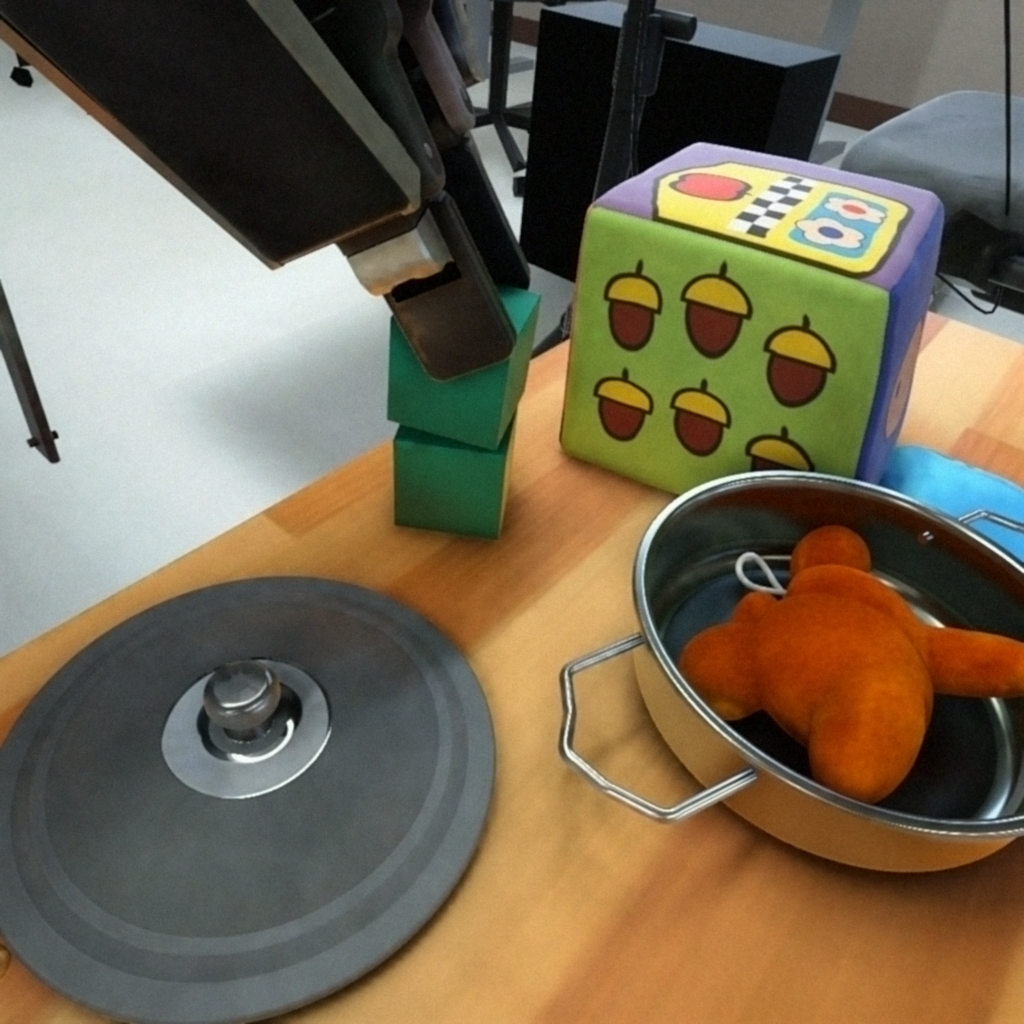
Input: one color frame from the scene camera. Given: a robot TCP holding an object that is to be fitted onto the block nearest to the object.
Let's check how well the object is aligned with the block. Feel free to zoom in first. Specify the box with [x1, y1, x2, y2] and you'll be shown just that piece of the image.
[330, 290, 570, 530]
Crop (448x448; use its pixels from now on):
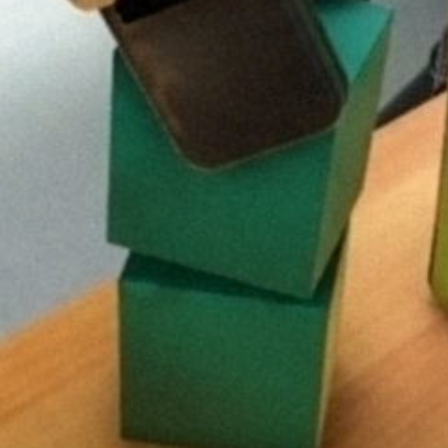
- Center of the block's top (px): (241, 236)
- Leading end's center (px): (240, 215)
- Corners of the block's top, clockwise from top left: (161, 169), (354, 195), (330, 311), (115, 281)
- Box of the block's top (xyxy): [115, 169, 354, 311]
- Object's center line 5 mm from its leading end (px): (243, 185)
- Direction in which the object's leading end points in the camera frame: [-0.14, 0.73, 0.67]
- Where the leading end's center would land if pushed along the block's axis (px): (239, 234)
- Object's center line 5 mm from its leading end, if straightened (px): (241, 184)
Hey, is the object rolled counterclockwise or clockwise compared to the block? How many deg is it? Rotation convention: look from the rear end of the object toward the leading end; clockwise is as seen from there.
Clockwise, 8.5°
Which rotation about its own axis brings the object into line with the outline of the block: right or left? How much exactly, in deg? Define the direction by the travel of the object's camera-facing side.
Right, 8.5°
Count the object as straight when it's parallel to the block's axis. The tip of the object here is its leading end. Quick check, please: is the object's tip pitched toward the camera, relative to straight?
No
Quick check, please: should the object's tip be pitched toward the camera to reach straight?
Yes
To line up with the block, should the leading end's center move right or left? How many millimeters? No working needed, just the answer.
Right, 0.3 mm
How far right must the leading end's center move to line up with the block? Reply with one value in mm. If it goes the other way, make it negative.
0.3
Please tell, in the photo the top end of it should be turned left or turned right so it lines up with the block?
left
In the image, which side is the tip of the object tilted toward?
Left
